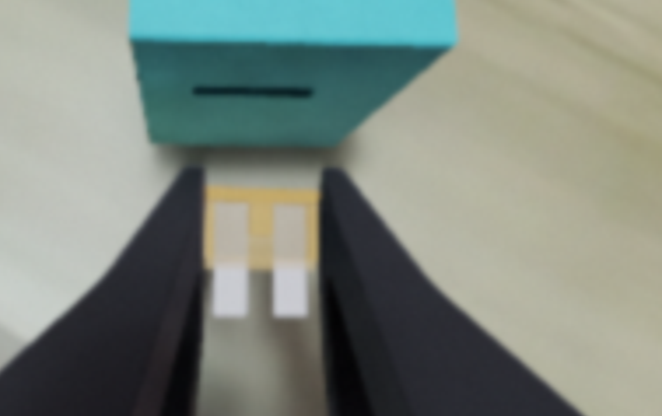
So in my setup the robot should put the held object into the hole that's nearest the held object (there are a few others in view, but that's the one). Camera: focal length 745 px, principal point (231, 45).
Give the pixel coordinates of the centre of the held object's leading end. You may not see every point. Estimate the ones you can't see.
(260, 189)
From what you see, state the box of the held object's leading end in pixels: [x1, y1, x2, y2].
[197, 185, 323, 193]
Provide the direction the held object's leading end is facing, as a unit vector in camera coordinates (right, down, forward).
[0.01, -0.96, 0.29]
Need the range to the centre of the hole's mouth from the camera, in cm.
11.8 cm
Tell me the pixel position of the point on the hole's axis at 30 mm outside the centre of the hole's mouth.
(255, 292)
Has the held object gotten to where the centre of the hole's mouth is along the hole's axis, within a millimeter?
No
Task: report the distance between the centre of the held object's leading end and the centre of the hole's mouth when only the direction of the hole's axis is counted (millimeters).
15.3 mm
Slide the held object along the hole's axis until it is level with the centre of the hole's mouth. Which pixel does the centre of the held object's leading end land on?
(259, 91)
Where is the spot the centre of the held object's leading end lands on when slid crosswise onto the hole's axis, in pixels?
(254, 189)
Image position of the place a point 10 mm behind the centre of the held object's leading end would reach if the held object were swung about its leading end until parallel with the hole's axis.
(261, 258)
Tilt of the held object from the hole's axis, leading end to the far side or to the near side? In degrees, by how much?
Near side, 1°
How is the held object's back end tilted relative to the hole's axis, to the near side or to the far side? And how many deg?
Far side, 1°
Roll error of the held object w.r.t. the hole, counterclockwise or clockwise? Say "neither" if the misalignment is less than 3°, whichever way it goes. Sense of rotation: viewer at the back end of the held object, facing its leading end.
Clockwise
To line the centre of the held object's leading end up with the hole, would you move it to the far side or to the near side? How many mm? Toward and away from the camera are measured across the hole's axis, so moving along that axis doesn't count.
Hard to tell from this view: somewhere between 8.0 mm to the near side and 2.0 mm to the far side. A closer look or another angle would help.
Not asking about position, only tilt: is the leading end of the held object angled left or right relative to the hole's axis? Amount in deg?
Right, 1°
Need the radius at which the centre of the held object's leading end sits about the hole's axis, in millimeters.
1.0 mm
